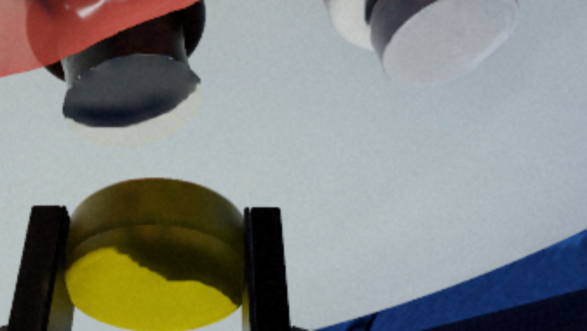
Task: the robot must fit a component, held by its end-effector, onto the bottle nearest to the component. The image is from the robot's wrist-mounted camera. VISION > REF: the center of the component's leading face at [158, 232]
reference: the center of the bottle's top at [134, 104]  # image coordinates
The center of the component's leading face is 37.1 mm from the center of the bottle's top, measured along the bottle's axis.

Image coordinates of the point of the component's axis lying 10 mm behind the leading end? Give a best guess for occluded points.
[156, 271]

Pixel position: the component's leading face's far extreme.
[165, 277]

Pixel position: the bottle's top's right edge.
[203, 91]

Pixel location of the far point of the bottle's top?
[142, 145]

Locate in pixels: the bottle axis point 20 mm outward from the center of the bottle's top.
[147, 169]

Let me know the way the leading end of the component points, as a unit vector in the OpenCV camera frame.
[0.01, -0.77, 0.64]

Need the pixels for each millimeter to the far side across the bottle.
2.5

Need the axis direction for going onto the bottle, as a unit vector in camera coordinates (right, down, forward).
[-0.20, -0.81, 0.55]

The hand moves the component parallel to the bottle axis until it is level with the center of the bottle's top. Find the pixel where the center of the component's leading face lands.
[132, 105]

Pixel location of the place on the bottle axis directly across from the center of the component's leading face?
[159, 231]

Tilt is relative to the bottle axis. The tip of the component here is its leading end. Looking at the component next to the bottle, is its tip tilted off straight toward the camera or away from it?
Its tip is tilted off away from the camera.

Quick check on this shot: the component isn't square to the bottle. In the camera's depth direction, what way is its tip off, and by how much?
Away from the camera, 7°

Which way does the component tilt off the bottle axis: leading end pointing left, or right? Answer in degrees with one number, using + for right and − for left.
12
